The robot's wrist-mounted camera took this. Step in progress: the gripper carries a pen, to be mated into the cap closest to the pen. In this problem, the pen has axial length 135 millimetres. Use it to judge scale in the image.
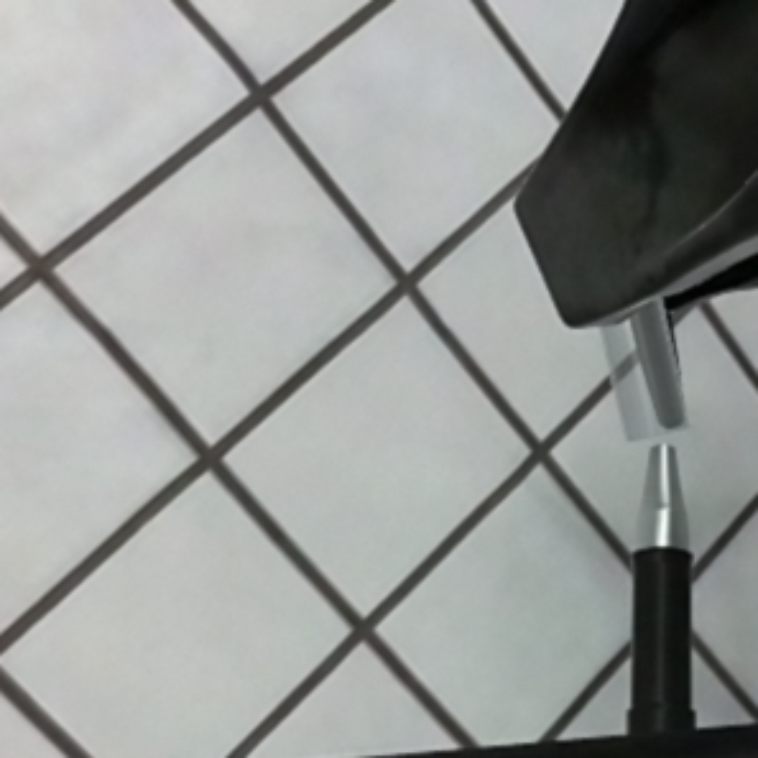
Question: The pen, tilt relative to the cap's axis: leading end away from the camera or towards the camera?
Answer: away
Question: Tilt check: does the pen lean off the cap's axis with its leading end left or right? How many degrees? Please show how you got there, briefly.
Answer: Leading end at (662, 446)
30 mm back along its center line: (661, 660)
If it were straight, that would be at (711, 656)
The difference has a component of 48.1 px left
At about 7.33 px/mm, that's 48.1 / 7.33 = 6.6 mm
Its back end leans asin(6.6 / 30) = 13° that way, so its leading end points right
Final answer: right, 13 degrees
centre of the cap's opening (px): (658, 435)
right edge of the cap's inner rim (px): (689, 428)
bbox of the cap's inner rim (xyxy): [628, 428, 688, 442]
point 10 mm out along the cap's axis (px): (674, 503)
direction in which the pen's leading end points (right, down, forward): [0.02, -0.97, 0.25]
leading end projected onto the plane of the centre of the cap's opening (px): (660, 435)
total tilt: 23 degrees
